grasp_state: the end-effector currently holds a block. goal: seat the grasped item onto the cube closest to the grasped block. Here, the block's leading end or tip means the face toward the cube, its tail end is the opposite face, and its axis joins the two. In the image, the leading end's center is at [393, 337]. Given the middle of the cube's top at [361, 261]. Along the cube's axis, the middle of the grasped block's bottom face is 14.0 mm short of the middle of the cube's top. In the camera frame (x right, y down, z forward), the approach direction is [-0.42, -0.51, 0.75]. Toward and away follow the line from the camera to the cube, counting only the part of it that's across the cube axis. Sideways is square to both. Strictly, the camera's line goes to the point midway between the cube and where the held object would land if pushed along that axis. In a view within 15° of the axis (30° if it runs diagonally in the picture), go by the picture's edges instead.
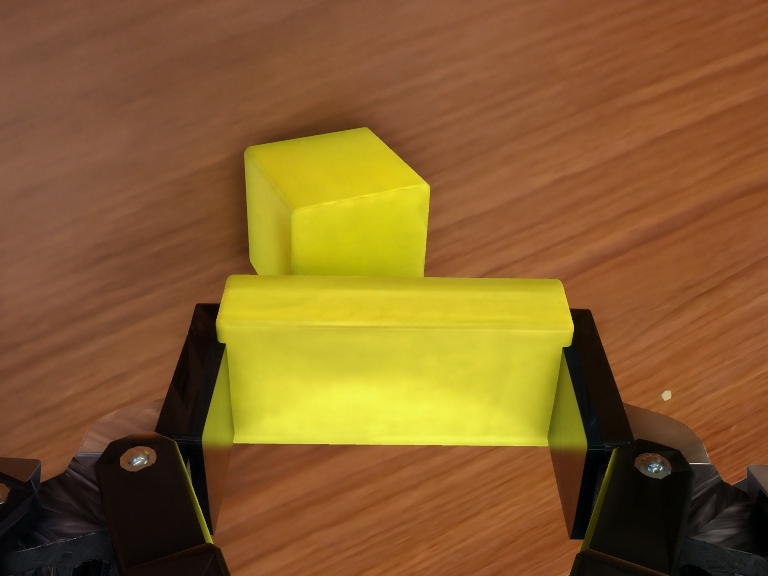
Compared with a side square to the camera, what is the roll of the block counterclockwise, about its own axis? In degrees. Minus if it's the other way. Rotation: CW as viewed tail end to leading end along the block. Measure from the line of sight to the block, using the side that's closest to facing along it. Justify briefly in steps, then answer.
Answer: Across its leading end, its midline runs from [233, 335] to [552, 339]
Square to the camera, that would run from [234, 339] to [552, 334]
So it's rolled about 2° clockwise
=> -2
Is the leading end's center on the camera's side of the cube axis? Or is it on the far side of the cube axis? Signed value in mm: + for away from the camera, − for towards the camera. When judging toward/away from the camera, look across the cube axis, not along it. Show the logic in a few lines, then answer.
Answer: Leading end at [393, 337], cube at [361, 261]
Gap along the axis ≈ 14.0 mm
Pushed straight on, it lands at [363, 298]
Its miss has a component of 30.3 px away from the camera
Scale that way ≈ 3.87 px/mm
Offset = 30.3 / 3.87 = 7.8 mm
=> +7.8
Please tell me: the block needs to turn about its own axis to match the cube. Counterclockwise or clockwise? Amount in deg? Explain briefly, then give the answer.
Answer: Across its leading end, its midline runs from [233, 335] to [552, 339]
Matched to the cube, that would run from [233, 334] to [552, 339]
So it's rolled about 0°
=> 0°
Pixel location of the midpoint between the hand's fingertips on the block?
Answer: [392, 334]
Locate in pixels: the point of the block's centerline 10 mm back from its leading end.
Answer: [393, 371]
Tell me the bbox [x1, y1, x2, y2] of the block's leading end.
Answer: [227, 271, 562, 395]
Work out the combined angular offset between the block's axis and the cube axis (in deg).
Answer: 25
